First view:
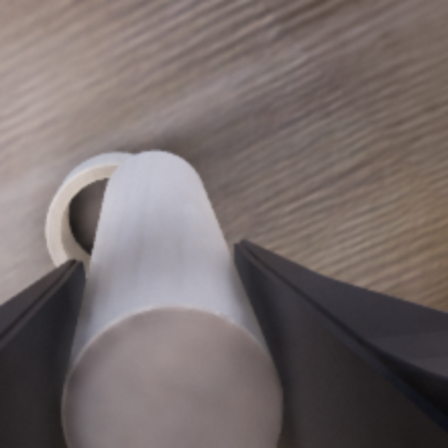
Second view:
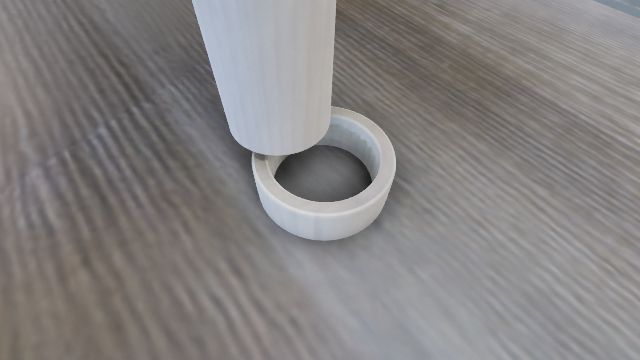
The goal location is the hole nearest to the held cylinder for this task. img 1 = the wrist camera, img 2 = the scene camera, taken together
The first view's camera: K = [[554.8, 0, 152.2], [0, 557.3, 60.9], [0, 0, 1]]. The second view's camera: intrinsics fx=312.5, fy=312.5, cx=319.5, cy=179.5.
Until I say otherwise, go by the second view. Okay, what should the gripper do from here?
Move the held cylinder 12 mm to the right and 11 mm toward the viewer. Then guide it straight in.
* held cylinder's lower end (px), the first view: [154, 200]
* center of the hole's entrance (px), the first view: [113, 231]
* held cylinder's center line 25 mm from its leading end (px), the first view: [157, 231]
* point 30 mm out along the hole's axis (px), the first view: [104, 274]
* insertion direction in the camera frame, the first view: [0.01, -0.06, 1.00]
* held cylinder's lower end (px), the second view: [280, 118]
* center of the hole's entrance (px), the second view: [323, 152]
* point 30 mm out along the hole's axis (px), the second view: [327, 61]
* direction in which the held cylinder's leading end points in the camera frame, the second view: [-0.02, 0.60, 0.80]
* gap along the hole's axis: 4 mm
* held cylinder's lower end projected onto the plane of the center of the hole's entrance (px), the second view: [281, 127]
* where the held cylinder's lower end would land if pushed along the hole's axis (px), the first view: [154, 196]
